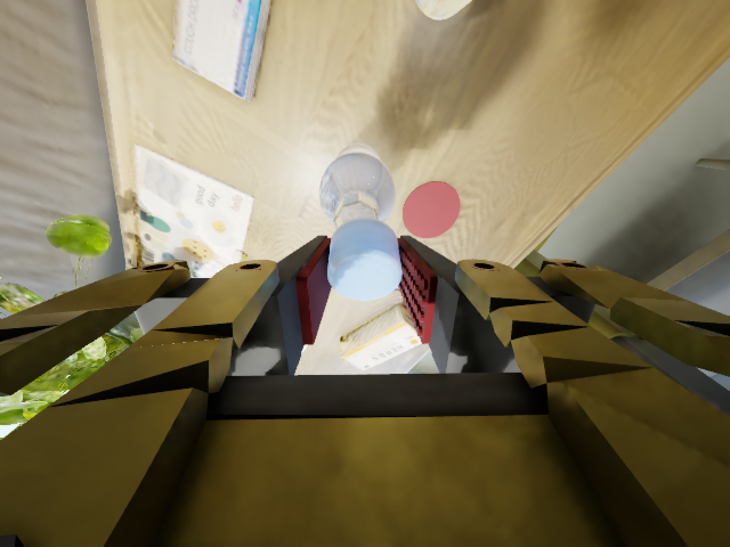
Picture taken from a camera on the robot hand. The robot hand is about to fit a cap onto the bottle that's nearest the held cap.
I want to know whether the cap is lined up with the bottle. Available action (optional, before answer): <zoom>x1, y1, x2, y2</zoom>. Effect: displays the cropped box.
<zoom>290, 170, 410, 290</zoom>
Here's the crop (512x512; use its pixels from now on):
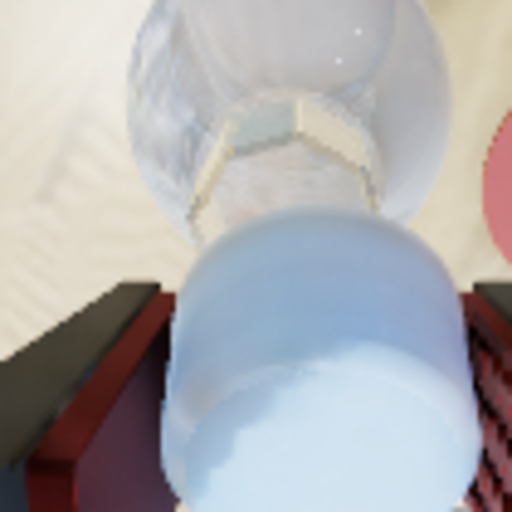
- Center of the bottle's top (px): [287, 232]
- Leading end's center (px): [318, 322]
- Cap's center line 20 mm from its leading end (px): [321, 453]
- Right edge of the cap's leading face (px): [459, 322]
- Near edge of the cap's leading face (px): [319, 198]
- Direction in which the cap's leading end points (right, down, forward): [-0.02, -0.73, 0.68]
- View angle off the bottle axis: 21°
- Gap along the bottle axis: 23.1 mm
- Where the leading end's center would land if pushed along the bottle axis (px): [315, 246]

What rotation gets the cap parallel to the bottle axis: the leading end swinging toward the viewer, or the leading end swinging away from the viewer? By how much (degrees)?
Away, 13°

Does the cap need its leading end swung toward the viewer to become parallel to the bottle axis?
No

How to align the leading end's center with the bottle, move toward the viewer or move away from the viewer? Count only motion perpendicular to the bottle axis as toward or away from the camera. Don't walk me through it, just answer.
Toward

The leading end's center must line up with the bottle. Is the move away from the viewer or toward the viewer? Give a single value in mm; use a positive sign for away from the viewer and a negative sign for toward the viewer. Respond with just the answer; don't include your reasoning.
-1.9
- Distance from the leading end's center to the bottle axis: 4.2 mm
